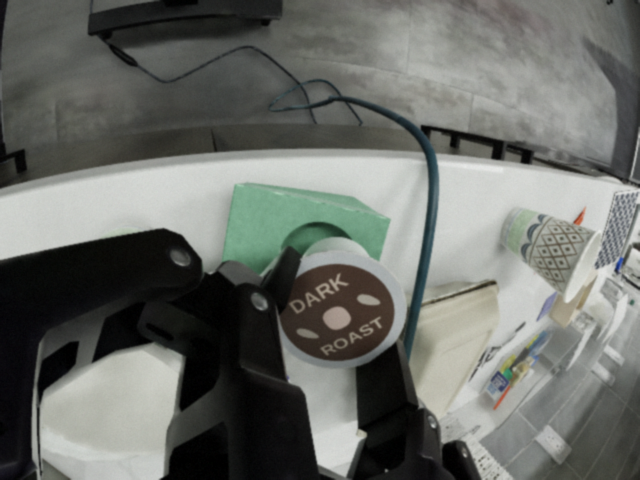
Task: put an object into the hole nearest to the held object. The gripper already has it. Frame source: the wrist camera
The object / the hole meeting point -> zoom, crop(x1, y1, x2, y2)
crop(230, 150, 430, 350)
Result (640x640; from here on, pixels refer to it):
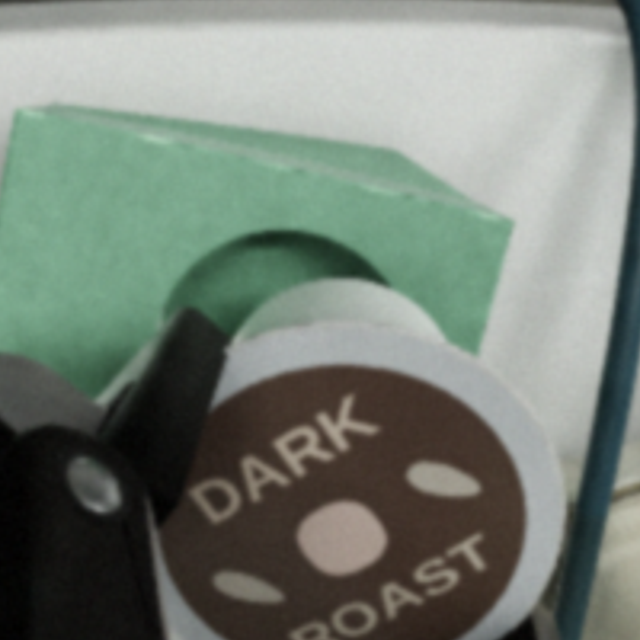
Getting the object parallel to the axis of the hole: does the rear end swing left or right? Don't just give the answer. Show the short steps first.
Leading end at (339, 389)
30 mm back along its center line: (340, 479)
If it were straight, that would be at (362, 462)
The difference has a component of 24.5 px left
At about 7.84 px/mm, that's 24.5 / 7.84 = 3.1 mm
Its rear end leans asin(3.1 / 30) = 6° that way, so its leading end points right
Answer: Right
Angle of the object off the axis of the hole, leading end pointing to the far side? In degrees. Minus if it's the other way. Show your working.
Leading end at (339, 389)
30 mm back along its center line: (340, 479)
If it were straight, that would be at (362, 462)
The difference has a component of 12.2 px to the far side
At about 7.11 px/mm, that's 12.2 / 7.11 = 1.7 mm
Its rear end leans asin(1.7 / 30) = 3° that way, so its leading end points to the near side
Answer: -3
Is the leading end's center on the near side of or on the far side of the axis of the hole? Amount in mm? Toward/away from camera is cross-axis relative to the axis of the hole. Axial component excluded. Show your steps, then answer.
Leading end at (339, 389), hole at (282, 355)
Gap along the axis ≈ 9.9 mm
Pushed straight in, it lands at (334, 370)
Its miss has a component of 25.6 px to the far side
Scale that way ≈ 5.7 px/mm
Offset = 25.6 / 5.7 = 4.5 mm
Answer: Far side, 4.5 mm
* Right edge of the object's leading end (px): (455, 367)
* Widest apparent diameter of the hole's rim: 255 px
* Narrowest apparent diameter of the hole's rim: 241 px
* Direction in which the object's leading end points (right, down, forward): [0.05, -0.28, 0.96]
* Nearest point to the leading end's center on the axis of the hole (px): (284, 373)
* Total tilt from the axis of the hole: 7 deg
